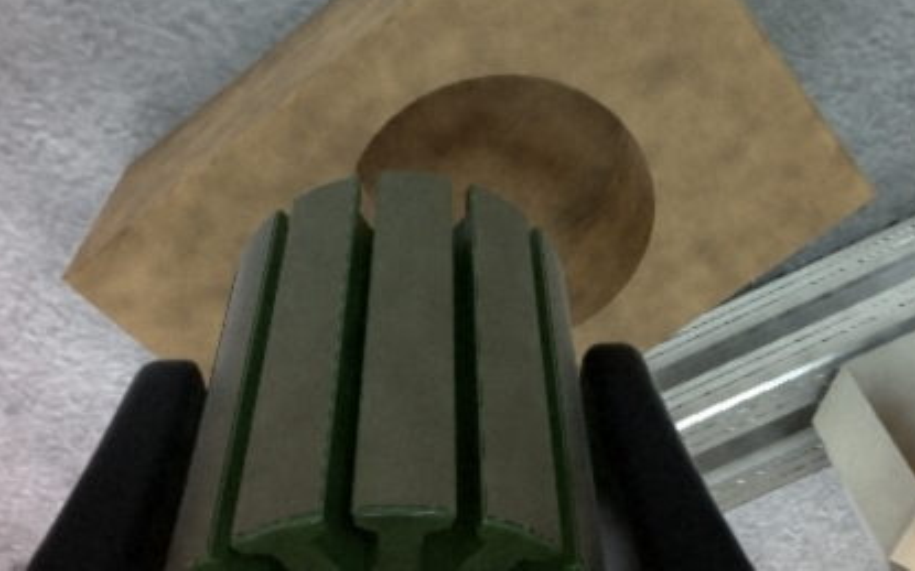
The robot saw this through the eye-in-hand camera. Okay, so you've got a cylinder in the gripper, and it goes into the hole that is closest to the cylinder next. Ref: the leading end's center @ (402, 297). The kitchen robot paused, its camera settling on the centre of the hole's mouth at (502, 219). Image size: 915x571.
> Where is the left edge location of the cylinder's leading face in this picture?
(237, 308)
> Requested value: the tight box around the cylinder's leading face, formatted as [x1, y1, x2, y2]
[234, 169, 563, 404]
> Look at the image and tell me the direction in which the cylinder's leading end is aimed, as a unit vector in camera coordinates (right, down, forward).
[-0.07, -0.58, 0.81]
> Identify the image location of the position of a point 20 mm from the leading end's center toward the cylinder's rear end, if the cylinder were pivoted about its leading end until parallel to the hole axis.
(401, 405)
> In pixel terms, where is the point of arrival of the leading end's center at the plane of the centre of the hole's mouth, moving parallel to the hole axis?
(403, 215)
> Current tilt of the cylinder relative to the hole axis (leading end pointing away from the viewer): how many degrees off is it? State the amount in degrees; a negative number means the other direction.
-11
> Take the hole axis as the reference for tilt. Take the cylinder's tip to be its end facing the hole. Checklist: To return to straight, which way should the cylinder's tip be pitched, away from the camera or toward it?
The tip should be pitched 11° away from the camera.
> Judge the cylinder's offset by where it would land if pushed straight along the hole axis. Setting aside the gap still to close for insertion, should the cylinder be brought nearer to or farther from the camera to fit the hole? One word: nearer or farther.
farther
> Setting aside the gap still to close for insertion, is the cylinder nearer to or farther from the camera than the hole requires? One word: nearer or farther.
nearer
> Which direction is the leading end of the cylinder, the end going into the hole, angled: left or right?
right
